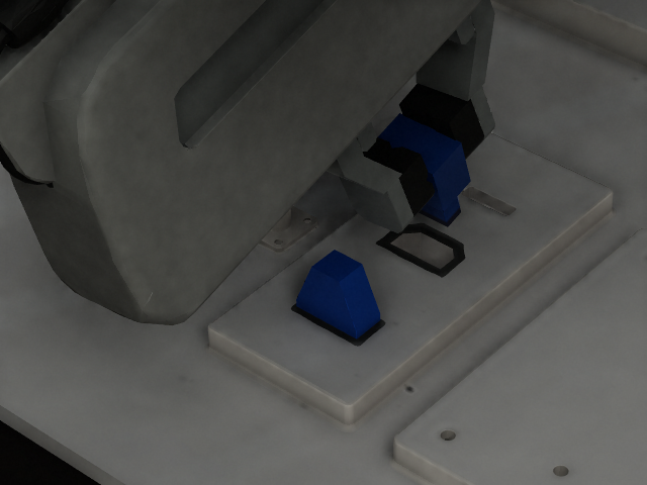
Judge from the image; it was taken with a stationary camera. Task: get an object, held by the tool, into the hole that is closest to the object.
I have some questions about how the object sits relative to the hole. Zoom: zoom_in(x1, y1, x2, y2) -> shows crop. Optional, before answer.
zoom_in(310, 40, 570, 300)
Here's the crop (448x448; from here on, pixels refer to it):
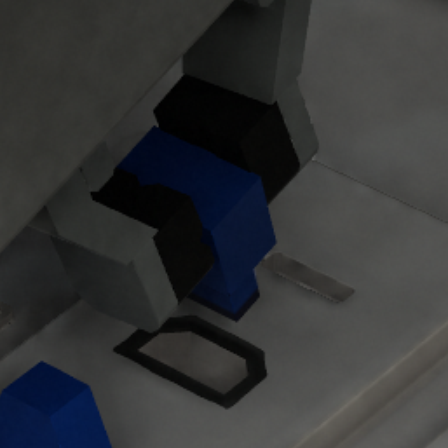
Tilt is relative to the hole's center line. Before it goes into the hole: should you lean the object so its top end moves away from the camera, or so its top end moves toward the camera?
away
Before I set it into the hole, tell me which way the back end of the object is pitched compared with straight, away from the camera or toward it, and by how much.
Toward the camera by 13°
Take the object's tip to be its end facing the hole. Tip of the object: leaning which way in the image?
Right
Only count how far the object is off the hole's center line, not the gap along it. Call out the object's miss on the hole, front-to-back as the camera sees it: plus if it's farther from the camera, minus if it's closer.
-1 mm
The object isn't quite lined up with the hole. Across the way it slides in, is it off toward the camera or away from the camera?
toward
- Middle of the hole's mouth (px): [199, 356]
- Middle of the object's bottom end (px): [211, 284]
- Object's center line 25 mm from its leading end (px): [183, 181]
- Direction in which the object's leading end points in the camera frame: [0.21, 0.61, 0.77]
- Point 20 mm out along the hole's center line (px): [199, 257]
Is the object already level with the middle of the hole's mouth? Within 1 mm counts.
No
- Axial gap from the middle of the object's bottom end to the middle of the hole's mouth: 1.6 cm
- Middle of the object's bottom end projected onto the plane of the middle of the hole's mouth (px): [211, 362]
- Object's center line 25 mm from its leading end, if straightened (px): [211, 155]
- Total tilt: 16°
